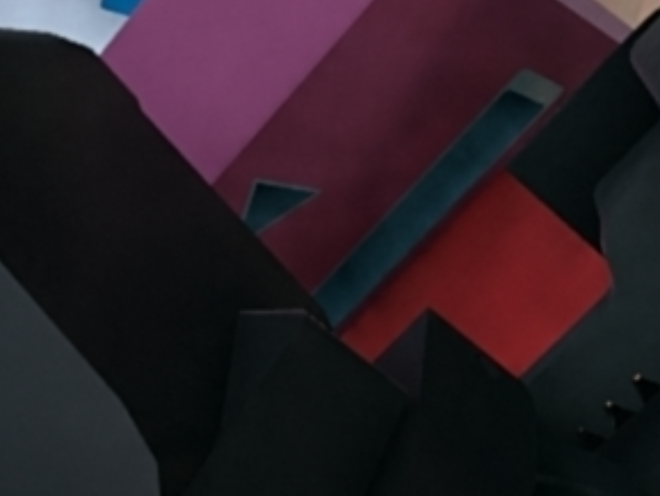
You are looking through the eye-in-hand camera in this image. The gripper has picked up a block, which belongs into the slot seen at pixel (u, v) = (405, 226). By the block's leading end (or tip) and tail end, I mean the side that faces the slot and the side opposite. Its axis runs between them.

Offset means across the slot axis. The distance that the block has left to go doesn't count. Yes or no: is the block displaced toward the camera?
No
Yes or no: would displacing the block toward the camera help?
Yes
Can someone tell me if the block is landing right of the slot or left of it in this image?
It's landing right of it.
